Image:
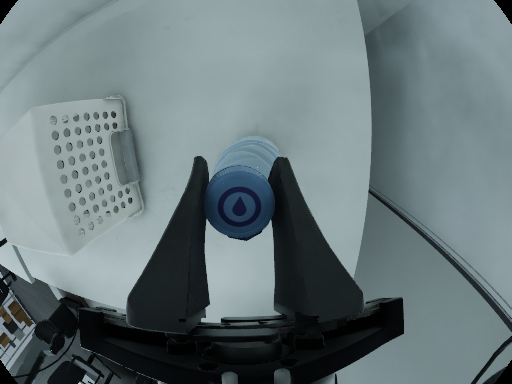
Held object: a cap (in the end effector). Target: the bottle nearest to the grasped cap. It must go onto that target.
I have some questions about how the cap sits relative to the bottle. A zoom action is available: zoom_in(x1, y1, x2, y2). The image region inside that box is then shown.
zoom_in(120, 110, 300, 290)
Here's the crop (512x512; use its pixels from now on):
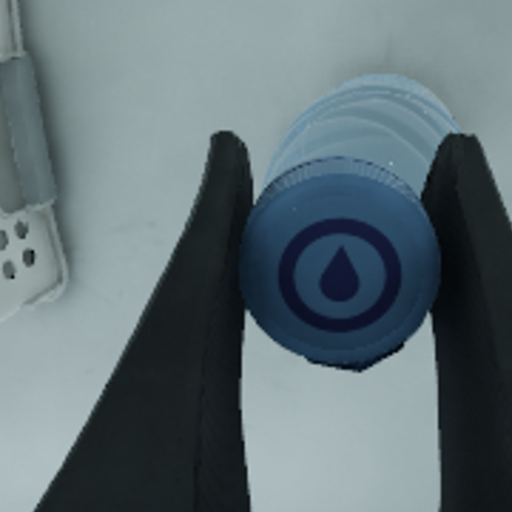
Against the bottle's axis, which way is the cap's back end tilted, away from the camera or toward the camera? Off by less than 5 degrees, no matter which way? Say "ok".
ok
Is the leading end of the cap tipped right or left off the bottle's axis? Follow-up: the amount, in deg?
left, 7 degrees
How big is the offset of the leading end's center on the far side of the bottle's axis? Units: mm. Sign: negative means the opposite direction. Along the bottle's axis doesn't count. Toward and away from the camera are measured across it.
-13
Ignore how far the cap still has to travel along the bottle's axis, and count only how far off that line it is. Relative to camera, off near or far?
Near
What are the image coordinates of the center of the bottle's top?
(344, 313)
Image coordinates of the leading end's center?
(337, 246)
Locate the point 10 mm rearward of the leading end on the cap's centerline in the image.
(339, 268)
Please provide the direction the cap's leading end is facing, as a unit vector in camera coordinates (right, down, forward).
[-0.10, -0.32, 0.94]
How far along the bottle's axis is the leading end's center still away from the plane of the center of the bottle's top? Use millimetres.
3 mm
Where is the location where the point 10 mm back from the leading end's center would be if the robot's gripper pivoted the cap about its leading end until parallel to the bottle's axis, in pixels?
(330, 269)
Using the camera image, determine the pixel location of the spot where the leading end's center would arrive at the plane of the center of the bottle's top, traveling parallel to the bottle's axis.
(339, 241)
